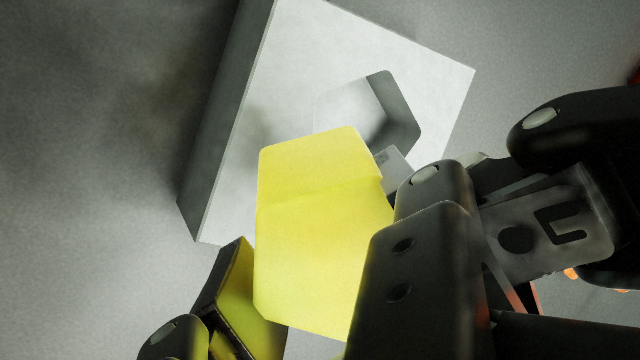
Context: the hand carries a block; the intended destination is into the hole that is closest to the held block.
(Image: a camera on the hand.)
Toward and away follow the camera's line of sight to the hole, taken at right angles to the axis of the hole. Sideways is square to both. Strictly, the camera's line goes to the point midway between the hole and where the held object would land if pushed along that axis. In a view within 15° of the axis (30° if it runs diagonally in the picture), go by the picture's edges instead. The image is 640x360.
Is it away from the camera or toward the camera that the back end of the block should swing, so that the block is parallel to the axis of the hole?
Away
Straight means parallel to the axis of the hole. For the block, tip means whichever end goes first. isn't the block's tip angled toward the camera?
no
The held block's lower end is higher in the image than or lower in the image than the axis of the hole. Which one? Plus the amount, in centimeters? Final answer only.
Lower, 2.22 cm
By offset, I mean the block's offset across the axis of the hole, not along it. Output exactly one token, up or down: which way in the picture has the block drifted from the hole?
down
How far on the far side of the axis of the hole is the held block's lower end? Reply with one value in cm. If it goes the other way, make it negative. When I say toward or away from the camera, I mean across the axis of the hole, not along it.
-1.89
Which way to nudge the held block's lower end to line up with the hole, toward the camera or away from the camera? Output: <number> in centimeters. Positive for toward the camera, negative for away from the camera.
-1.89
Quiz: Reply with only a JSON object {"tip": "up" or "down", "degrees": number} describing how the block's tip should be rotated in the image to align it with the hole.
{"tip": "down", "degrees": 12}
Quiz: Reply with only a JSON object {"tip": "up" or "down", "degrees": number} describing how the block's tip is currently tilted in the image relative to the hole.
{"tip": "up", "degrees": 12}
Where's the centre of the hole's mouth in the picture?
(364, 134)
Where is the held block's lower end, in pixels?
(321, 194)
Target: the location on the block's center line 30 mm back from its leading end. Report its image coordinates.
(333, 244)
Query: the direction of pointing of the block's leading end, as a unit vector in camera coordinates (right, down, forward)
[-0.09, -0.36, 0.93]
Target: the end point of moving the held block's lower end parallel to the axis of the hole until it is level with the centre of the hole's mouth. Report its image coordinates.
(287, 167)
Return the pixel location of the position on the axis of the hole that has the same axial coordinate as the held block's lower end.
(409, 154)
